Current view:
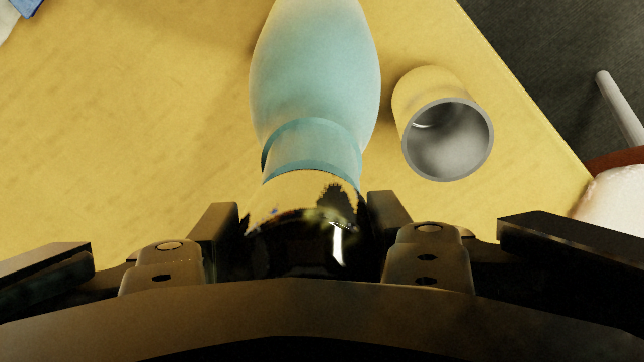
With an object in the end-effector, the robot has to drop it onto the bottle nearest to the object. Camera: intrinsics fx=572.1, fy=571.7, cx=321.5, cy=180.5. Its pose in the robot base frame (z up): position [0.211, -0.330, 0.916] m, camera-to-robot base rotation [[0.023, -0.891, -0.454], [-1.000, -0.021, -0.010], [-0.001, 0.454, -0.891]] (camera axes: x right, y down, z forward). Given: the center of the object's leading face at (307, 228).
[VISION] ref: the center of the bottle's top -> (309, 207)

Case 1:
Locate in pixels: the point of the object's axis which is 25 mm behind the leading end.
(304, 269)
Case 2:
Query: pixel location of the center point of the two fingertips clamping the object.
(304, 233)
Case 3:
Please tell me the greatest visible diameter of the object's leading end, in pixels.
127 px
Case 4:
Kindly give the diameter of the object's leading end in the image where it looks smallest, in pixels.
117 px
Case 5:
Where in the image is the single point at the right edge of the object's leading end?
(371, 231)
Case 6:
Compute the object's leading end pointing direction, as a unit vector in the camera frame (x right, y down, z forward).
[0.00, -0.31, 0.95]
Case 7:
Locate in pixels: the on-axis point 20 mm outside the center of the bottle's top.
(307, 244)
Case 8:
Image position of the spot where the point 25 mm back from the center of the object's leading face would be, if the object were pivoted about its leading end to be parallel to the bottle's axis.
(305, 282)
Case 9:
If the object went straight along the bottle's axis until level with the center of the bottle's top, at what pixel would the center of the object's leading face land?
(308, 207)
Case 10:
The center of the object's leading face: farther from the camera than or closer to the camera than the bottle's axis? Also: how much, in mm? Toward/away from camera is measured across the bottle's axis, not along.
Closer, 0.2 mm
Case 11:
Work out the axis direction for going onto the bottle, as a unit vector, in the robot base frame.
[0.00, 0.00, -1.00]
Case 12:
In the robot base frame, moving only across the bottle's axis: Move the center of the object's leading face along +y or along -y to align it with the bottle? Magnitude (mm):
-y, 0.1 mm
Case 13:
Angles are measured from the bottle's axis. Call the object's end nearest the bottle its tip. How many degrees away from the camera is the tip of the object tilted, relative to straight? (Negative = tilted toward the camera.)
9°
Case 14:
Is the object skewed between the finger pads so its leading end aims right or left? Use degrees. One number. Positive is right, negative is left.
2
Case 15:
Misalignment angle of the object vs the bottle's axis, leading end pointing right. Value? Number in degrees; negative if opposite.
0
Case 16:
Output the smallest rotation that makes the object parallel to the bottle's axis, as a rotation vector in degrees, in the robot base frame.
[0, -9, 0]
